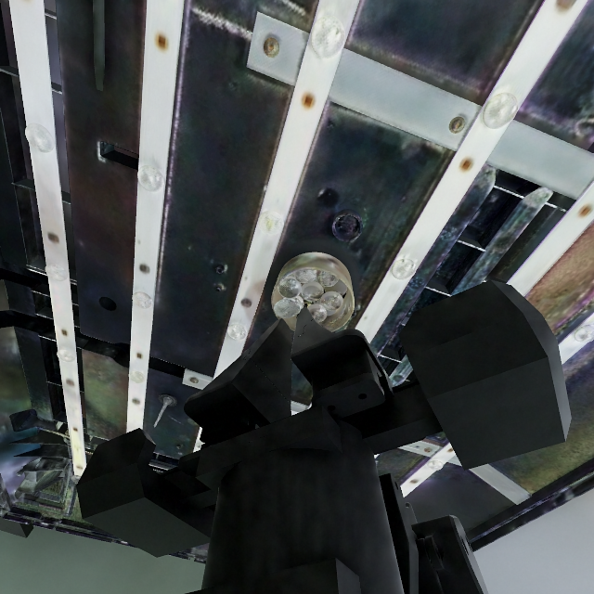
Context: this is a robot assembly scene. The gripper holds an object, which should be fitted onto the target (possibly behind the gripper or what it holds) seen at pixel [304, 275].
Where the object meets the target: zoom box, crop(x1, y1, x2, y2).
crop(240, 250, 340, 350)
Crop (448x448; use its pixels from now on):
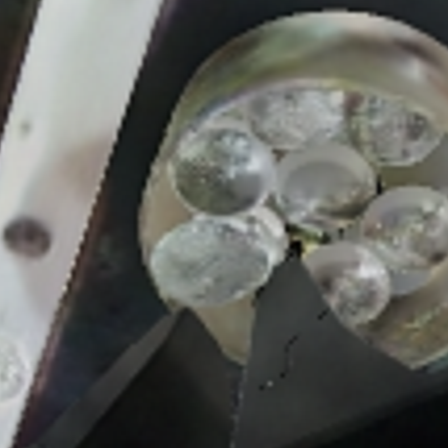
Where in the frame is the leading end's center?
[209, 256]
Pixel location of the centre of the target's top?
[290, 117]
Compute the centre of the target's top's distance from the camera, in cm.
22.1 cm
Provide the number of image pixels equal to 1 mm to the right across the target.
6.9
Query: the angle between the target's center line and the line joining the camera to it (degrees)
32 degrees
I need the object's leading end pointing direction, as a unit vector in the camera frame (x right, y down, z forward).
[-0.13, -0.72, 0.68]
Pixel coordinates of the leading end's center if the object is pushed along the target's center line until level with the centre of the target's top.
[232, 144]
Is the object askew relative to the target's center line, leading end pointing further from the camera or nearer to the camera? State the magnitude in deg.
Nearer, 10 degrees
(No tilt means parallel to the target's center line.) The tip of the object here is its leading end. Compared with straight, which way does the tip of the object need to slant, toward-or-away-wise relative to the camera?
Away from the camera
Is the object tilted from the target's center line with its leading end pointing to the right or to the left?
Left
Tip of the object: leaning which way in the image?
Left
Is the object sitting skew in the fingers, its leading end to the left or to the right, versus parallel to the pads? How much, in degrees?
Can't tell exactly from this view: probably between 5 degrees left and 26 degrees right. I'd look again from closer, or from another side.
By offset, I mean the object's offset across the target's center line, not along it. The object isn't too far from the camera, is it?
Yes, it is.
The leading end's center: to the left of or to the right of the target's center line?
Left
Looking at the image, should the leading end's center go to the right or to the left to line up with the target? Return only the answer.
Right
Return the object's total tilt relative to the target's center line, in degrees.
17 degrees
